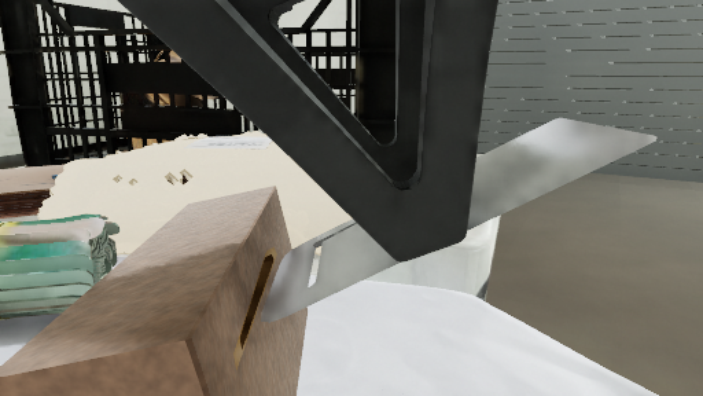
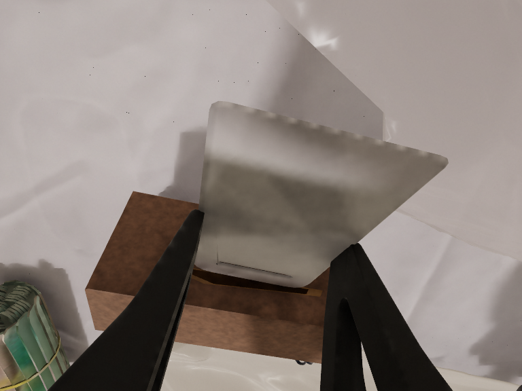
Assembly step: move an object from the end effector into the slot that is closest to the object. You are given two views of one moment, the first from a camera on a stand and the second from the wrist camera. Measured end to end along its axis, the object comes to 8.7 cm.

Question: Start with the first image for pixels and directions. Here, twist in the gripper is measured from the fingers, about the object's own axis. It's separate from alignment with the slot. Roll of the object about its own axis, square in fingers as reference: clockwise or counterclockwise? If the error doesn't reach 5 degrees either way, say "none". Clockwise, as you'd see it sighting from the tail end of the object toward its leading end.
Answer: none
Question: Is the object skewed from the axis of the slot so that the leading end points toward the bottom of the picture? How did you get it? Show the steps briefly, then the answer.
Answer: Leading end at (270, 285)
50 mm back along its center line: (454, 196)
If it were straight, that would be at (469, 244)
The difference has a component of 49.4 px toward the top of the picture
At about 4.17 px/mm, that's 49.4 / 4.17 = 11.8 mm
Its tail end leans asin(11.8 / 50) = 14° that way, so its leading end points toward the bottom of the picture
Answer: Yes
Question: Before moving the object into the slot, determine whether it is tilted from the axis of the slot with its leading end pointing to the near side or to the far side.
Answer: Far side
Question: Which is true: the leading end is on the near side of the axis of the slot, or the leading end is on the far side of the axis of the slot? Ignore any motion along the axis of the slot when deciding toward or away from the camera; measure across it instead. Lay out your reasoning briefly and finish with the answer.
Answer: The first image: leading end at (270, 285), slot at (258, 287)
The second image: leading end at (248, 279), slot at (250, 284)
Let g be the gap along the axis, d the offset away from the first image's camera, and s the offset downward in the first image
s ≈ -0.1 mm
In the first image it looks 3.0 mm out along the axis: 0.97 g + 0.25 d = 3.0
In the second image it looks -1.5 mm across the axis (right is positive): -0.98 d + 0.17 s = -1.5
Solving: g = 2.7 mm, d = 1.5 mm
Answer: Far side
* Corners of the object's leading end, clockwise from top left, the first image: (280, 257), (281, 259), (257, 321), (256, 319)
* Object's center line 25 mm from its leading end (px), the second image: (262, 256)
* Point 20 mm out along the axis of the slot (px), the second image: (261, 254)
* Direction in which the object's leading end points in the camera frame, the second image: [-0.21, 0.49, 0.84]
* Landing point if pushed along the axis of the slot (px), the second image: (247, 282)
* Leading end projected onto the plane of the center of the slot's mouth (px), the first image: (260, 287)
